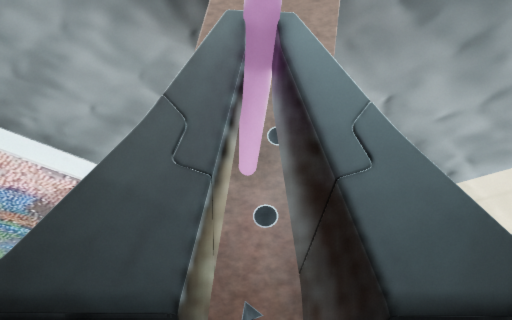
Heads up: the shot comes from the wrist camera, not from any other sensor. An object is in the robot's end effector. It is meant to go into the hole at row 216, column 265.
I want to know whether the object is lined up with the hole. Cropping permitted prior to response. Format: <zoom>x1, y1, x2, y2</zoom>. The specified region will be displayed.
<zoom>160, 100, 320, 260</zoom>
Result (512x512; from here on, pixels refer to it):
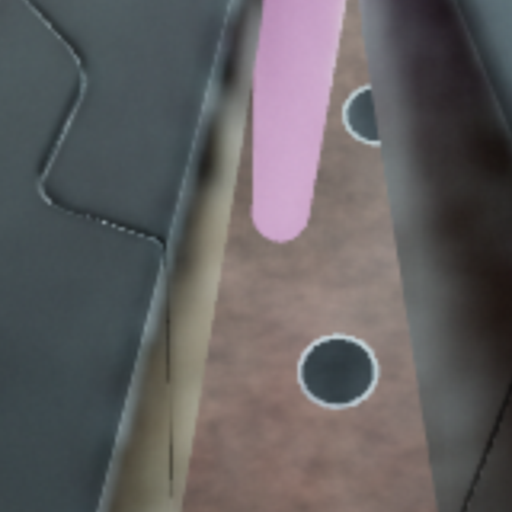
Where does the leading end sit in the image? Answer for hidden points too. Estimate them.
[279, 219]
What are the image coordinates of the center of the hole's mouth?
[337, 371]
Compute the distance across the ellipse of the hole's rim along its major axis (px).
73
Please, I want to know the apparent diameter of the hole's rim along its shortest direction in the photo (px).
65
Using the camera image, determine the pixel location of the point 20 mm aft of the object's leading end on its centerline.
[290, 106]
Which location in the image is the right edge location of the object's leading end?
[308, 218]
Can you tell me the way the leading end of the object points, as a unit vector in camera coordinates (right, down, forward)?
[-0.06, 0.49, 0.87]
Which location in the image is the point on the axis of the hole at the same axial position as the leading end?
[333, 310]
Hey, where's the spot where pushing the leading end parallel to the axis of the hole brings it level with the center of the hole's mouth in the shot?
[287, 283]
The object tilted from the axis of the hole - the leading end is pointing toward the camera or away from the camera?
Away
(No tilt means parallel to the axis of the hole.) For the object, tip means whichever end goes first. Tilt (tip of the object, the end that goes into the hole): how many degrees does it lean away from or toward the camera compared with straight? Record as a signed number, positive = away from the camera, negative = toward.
2.5°
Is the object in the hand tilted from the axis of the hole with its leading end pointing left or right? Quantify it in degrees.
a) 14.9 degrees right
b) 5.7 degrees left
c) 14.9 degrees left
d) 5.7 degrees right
b
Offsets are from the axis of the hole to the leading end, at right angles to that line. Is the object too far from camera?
Yes
